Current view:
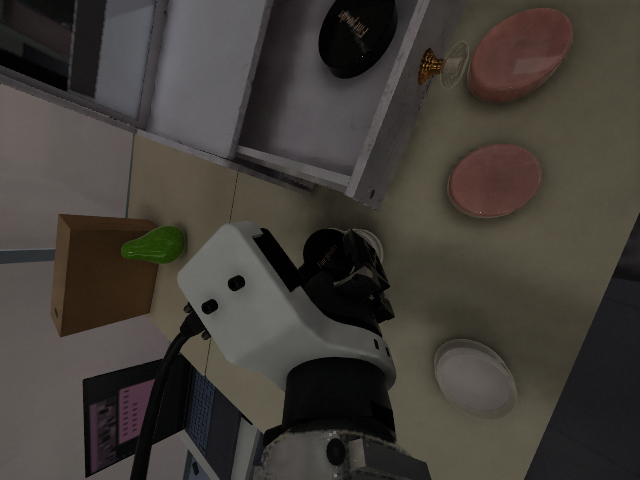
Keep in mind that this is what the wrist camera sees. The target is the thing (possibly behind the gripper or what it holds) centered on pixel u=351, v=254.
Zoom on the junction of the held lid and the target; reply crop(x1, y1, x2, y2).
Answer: crop(270, 200, 410, 340)
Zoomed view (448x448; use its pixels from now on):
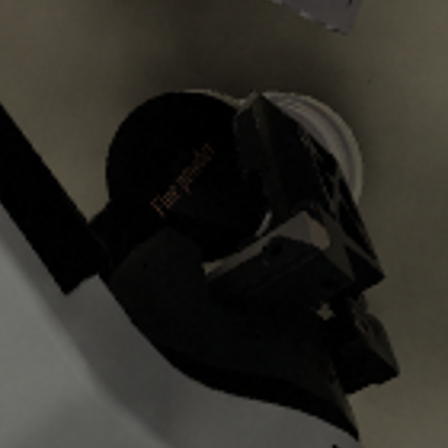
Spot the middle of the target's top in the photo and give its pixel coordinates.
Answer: x=261, y=175
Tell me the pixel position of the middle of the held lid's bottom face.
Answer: x=196, y=172
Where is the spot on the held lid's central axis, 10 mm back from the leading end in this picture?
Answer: x=185, y=178
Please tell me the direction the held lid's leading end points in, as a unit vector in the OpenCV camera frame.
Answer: [0.36, -0.10, 0.93]
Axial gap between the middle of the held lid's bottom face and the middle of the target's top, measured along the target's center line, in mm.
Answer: Unclear from this far: about 0 to 15 mm. A closer look would settle it.
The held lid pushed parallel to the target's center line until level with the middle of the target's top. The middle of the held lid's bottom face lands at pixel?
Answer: x=204, y=171
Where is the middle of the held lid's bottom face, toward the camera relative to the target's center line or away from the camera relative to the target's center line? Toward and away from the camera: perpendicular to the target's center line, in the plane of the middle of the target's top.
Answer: away
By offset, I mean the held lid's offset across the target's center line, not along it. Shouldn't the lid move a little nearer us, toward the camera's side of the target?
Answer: Yes
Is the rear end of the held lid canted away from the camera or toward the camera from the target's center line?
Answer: toward
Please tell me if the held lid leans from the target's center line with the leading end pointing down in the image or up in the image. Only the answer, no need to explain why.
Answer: up
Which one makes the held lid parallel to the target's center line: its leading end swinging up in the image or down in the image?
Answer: down
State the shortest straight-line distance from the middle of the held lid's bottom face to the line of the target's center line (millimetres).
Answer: 19 mm
